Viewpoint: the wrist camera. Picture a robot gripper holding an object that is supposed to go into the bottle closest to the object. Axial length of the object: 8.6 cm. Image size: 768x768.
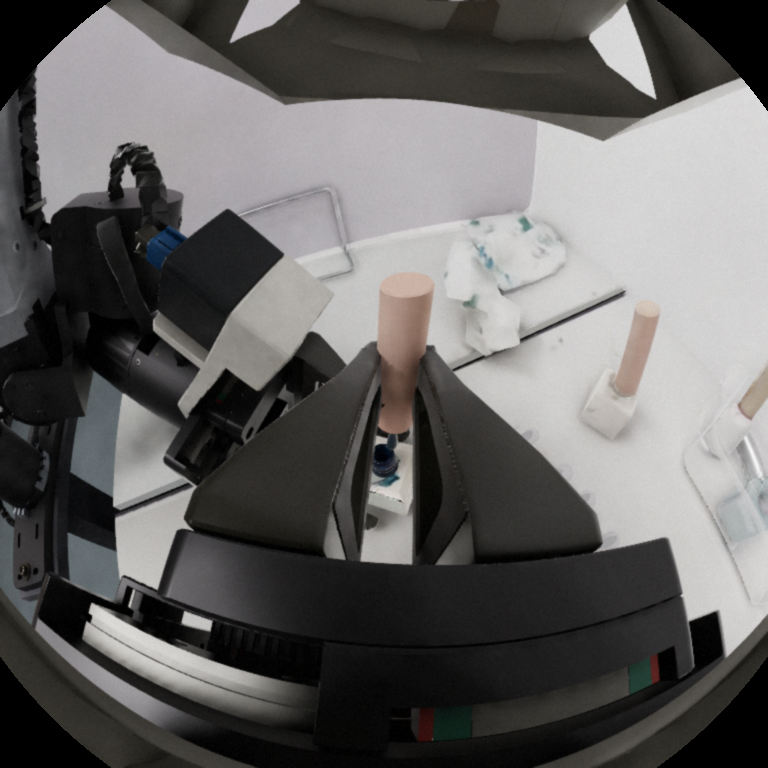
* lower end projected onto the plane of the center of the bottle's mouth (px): (392, 448)
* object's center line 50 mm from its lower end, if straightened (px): (378, 377)
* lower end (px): (391, 446)
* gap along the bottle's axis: 1.6 mm
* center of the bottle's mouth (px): (381, 454)

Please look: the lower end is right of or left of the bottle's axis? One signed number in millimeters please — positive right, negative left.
5.1

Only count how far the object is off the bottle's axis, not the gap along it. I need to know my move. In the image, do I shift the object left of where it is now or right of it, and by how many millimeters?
Left of it, 5.1 mm
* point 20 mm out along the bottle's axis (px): (376, 432)

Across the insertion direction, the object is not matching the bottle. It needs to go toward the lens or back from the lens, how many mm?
Toward the lens, 1.7 mm.

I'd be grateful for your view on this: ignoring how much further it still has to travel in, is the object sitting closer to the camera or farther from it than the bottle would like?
farther
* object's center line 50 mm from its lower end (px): (398, 374)
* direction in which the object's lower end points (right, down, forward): [-0.03, 0.62, 0.79]
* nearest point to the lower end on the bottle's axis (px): (381, 452)
